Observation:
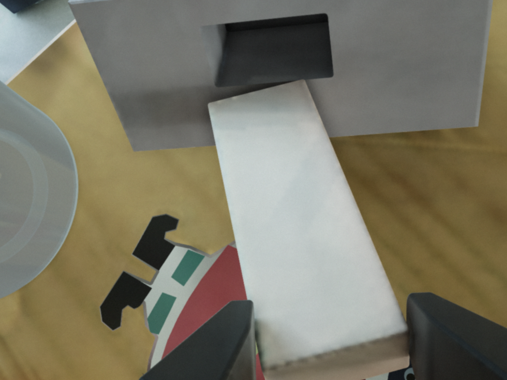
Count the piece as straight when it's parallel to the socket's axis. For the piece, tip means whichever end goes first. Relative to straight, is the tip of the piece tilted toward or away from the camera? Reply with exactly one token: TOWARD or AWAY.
AWAY
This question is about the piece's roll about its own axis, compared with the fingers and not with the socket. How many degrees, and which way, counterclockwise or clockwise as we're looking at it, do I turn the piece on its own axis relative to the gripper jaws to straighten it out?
8 degrees clockwise
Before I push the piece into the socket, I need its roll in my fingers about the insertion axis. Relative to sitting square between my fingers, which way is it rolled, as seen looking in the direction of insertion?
Counterclockwise
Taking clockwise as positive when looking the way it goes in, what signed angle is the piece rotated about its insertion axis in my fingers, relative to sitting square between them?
-8°
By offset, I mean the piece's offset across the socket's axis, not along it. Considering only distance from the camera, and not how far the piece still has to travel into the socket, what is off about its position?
It is too far from the camera
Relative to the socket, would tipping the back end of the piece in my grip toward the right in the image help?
No
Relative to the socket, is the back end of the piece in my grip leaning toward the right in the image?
Yes
